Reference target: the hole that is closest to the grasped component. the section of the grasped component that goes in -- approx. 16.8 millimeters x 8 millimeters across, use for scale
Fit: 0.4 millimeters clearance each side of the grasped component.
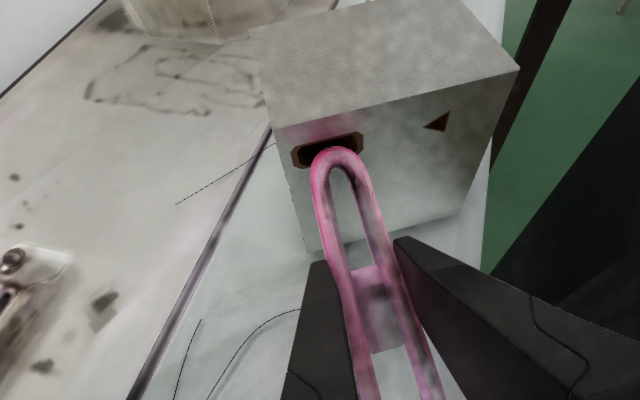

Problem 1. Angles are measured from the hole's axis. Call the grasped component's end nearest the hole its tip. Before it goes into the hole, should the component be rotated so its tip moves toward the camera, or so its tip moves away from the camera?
It should be rotated so its tip moves away from the camera.

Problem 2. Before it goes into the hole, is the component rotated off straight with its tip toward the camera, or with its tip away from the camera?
It's rotated with its tip toward the camera.

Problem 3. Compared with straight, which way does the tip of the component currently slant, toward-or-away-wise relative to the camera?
Toward the camera

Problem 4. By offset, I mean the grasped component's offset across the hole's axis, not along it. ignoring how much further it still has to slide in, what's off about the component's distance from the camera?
it's too close

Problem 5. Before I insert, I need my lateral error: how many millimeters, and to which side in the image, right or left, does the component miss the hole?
0.6 mm, right

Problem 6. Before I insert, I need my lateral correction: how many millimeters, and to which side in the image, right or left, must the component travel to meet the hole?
0.6 mm, left
